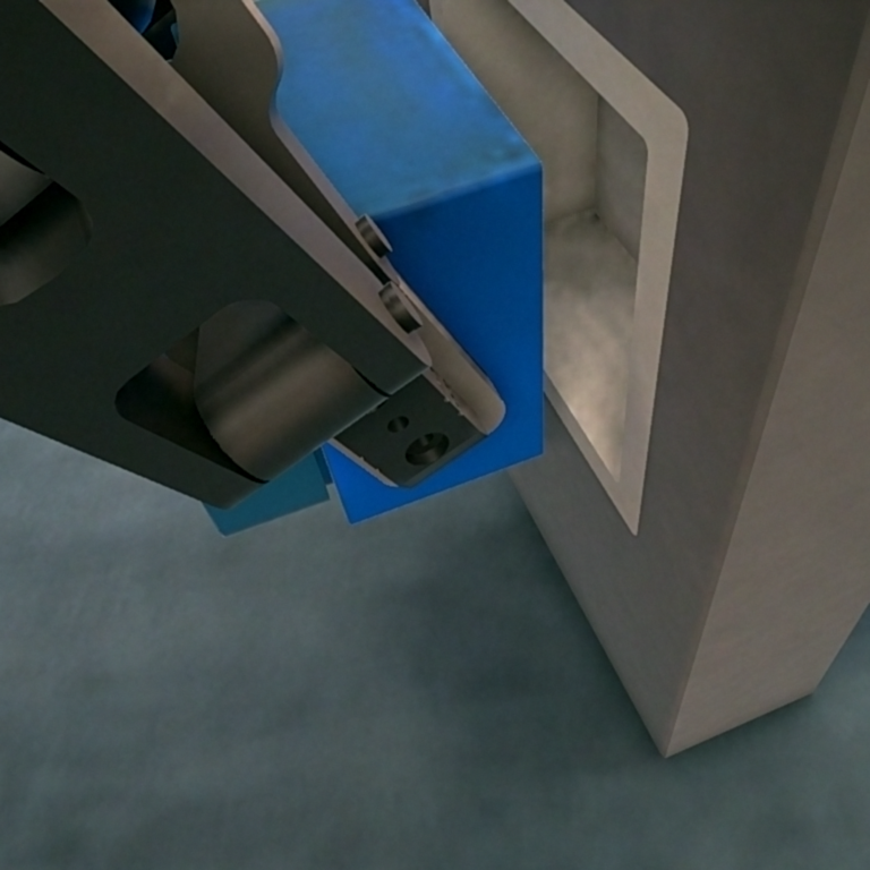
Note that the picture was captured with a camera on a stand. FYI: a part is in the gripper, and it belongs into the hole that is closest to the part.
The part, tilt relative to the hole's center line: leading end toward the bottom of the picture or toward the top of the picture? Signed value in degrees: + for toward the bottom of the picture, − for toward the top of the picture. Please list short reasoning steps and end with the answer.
Leading end at (468, 219)
10 mm back along its center line: (414, 237)
If it were straight, that would be at (414, 238)
The difference has a component of 1.0 px toward the top of the picture
At about 5.97 px/mm, that's 1.0 / 5.97 = 0.2 mm
Its tail end leans asin(0.2 / 10) = 1° that way, so its leading end points toward the bottom of the picture
=> 1
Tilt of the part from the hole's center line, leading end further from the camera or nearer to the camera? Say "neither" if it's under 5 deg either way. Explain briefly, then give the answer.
If it were straight, the part would be seen about 76° from end-on
It's seen about 76° from end-on
Its tail end leans 76 - 76 = 0°
=> neither
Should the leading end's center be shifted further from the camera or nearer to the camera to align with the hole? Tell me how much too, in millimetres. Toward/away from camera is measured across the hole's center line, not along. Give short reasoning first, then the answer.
Leading end at (468, 219), hole at (529, 217)
Gap along the axis ≈ 7.2 mm
Pushed straight in, it lands at (506, 206)
Its miss has a component of 19.3 px further from the camera
Scale that way ≈ 1.78 px/mm
Offset = 19.3 / 1.78 = 10.8 mm
=> nearer, 10.8 mm
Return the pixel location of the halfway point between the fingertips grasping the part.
(373, 299)
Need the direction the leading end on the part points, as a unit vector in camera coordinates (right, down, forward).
[0.93, -0.34, 0.13]
